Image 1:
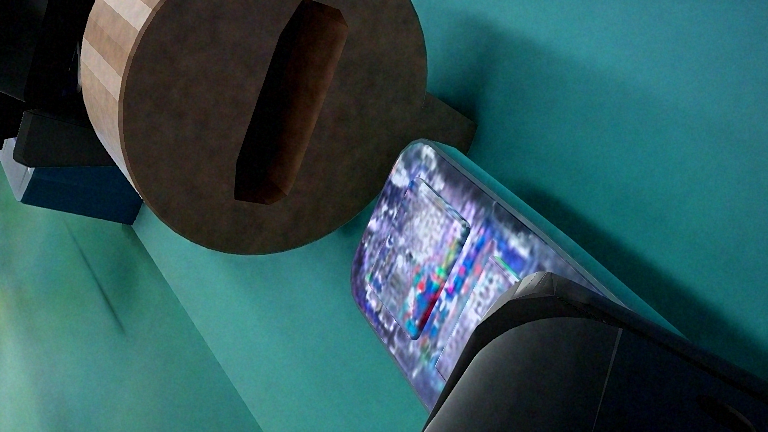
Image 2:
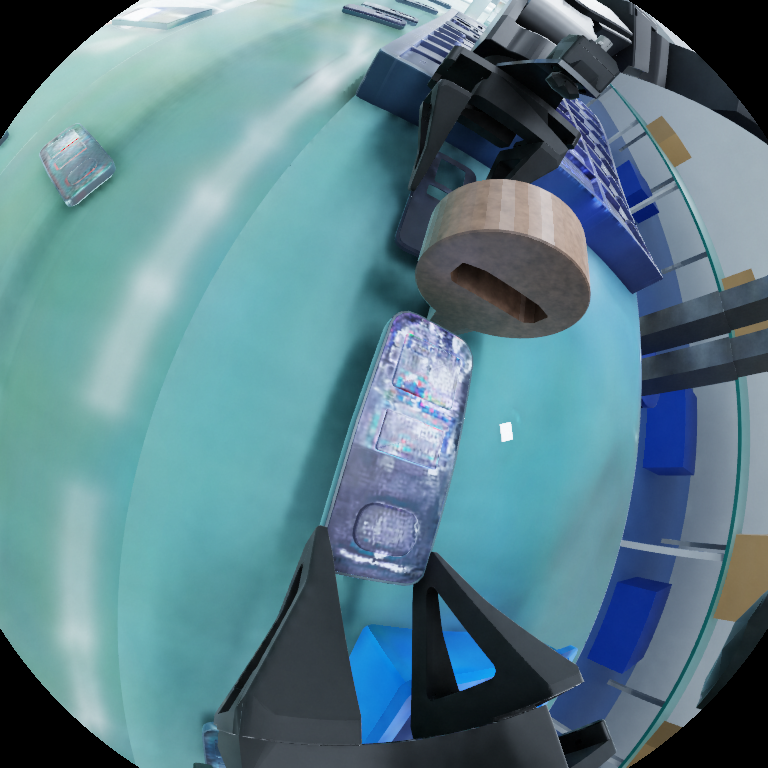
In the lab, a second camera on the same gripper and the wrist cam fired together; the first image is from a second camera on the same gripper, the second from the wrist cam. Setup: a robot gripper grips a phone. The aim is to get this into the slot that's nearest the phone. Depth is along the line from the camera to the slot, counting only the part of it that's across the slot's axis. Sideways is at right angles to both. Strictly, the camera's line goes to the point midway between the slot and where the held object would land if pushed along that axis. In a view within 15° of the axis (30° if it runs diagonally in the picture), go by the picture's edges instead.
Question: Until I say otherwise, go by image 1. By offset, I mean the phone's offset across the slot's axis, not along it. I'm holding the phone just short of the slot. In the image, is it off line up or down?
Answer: down
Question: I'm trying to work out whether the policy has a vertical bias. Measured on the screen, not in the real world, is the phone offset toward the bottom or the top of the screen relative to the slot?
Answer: Bottom
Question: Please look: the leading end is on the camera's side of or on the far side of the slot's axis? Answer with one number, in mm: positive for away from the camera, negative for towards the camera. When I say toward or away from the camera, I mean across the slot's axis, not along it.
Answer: 32
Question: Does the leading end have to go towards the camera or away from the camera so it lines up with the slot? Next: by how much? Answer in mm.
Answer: towards, 32 mm
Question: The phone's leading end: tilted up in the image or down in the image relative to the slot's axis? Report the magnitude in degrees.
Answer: up, 5°
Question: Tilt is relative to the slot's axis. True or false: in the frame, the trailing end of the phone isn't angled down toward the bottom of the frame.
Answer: False
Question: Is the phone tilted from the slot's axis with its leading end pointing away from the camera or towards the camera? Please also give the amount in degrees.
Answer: away, 5°
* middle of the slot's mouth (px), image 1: [289, 107]
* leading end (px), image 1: [387, 209]
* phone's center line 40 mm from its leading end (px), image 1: [462, 292]
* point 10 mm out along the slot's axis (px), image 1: [307, 121]
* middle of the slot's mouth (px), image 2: [501, 296]
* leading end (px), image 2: [434, 328]
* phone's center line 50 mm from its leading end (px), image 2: [410, 424]
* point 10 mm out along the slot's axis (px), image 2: [499, 314]
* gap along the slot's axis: 15 mm
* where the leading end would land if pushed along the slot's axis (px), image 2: [440, 302]
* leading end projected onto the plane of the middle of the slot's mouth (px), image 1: [358, 185]
